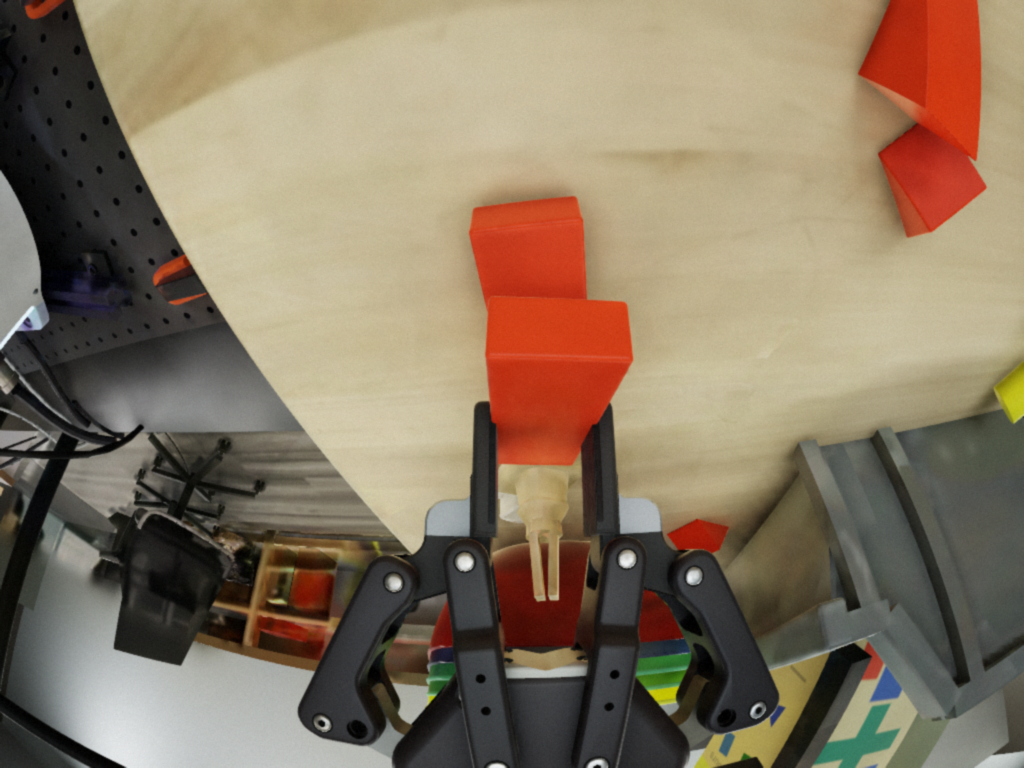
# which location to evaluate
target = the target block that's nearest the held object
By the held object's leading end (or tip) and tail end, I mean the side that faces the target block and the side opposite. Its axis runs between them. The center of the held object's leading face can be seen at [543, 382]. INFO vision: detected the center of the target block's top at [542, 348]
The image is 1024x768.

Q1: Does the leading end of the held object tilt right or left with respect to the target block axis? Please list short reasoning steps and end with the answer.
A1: Leading end at [543, 382]
10 mm back along its center line: [543, 414]
If it were straight, that would be at [544, 409]
The difference has a component of 1.6 px left
At about 3.54 px/mm, that's 1.6 / 3.54 = 0.5 mm
Its tail end leans asin(0.5 / 10) = 3° that way, so its leading end points right
Final answer: right

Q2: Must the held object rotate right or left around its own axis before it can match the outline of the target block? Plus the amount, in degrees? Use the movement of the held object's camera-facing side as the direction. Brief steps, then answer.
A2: Across its leading end, its midline runs from [493, 381] to [592, 383]
Matched to the target block, that would run from [494, 384] to [593, 380]
So it's rolled about 9° right
Final answer: left, 9 degrees

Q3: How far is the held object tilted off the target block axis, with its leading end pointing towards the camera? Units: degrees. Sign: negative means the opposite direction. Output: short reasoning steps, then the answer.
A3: If it were straight, the held object would be seen about 49° from end-on
It's seen about 66° from end-on
Its tail end leans 66 - 49 = 17° away from the camera, so its leading end points towards the camera
Final answer: 17
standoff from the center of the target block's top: 13.5 mm
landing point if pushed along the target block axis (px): [541, 349]
